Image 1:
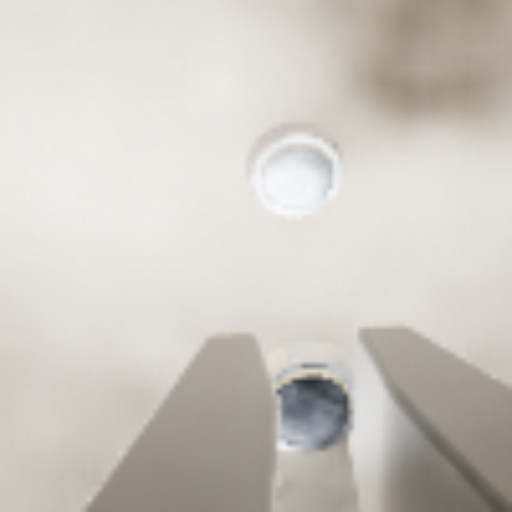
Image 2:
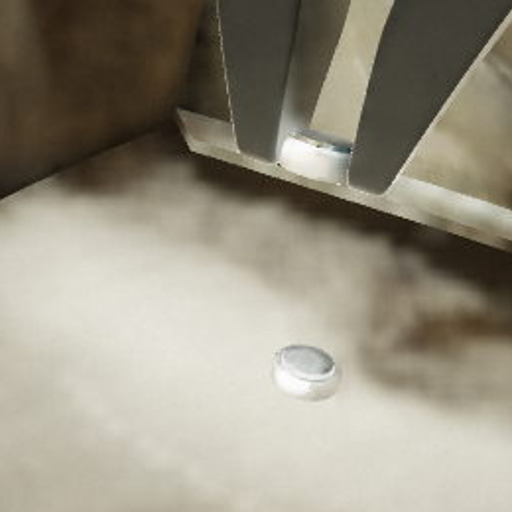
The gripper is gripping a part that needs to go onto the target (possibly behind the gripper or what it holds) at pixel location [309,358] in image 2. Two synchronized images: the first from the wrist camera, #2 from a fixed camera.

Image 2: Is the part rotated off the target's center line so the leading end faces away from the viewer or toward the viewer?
Toward
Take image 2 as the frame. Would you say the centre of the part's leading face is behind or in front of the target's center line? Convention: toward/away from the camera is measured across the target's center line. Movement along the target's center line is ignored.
In front
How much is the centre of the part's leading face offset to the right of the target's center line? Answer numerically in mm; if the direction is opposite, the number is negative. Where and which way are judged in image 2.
-4
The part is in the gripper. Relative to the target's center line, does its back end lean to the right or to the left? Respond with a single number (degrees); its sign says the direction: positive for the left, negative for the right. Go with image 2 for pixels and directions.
-0.1
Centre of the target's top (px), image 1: (298, 179)
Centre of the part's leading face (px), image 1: (303, 388)
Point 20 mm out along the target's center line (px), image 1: (333, 294)
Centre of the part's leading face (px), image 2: (318, 171)
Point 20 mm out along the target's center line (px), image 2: (346, 206)
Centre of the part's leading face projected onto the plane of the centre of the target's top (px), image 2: (274, 374)
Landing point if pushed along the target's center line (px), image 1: (266, 235)
